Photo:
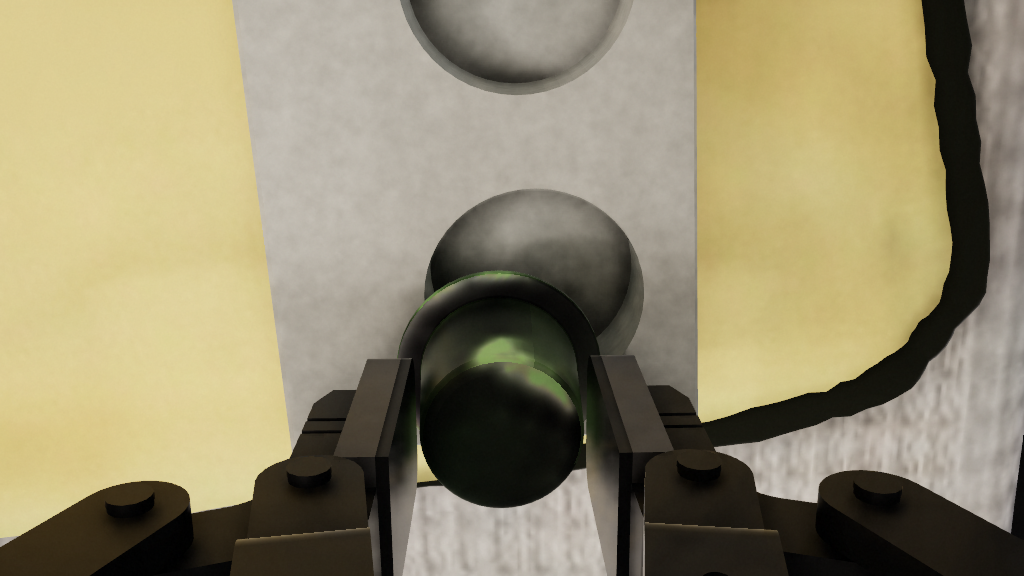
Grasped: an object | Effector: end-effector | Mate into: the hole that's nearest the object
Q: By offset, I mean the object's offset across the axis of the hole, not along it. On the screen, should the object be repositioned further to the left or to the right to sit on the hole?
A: It should be repositioned further to the right.

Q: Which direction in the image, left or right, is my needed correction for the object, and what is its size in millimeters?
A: Right, 6.6 mm

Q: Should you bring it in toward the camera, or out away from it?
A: In toward the camera

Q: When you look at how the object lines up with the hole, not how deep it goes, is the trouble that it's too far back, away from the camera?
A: Yes
